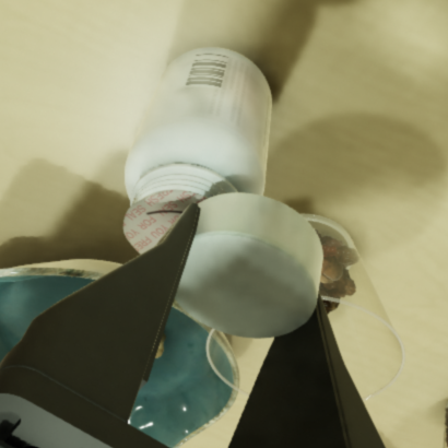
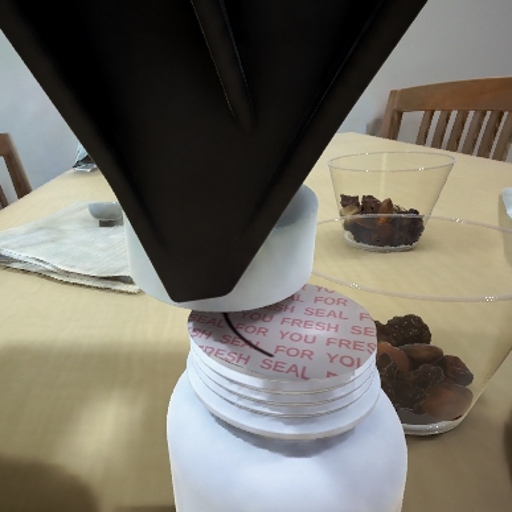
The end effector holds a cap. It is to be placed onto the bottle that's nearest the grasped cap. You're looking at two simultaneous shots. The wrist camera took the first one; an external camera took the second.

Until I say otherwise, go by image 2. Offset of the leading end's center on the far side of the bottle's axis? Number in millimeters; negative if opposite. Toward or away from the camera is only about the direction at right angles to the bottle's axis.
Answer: 18.4

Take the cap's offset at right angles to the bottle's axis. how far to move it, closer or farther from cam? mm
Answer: closer, 18.4 mm

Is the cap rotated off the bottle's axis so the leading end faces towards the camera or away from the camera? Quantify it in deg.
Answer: 6 deg away

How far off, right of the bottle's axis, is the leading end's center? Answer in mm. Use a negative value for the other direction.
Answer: -13.3

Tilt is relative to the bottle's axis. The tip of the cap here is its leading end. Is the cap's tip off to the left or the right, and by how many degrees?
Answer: The left, 2°
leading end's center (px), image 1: (250, 249)
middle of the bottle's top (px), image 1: (181, 236)
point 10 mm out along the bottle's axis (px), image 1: (175, 259)
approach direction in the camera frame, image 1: [0.12, -0.65, 0.75]
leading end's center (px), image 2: (217, 259)
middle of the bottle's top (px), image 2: (279, 316)
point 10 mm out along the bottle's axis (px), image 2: (279, 272)
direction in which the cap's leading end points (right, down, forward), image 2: [0.09, 0.89, 0.45]
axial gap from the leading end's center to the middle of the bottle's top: 5.3 mm
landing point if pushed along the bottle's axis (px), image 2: (218, 279)
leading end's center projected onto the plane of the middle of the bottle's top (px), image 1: (251, 236)
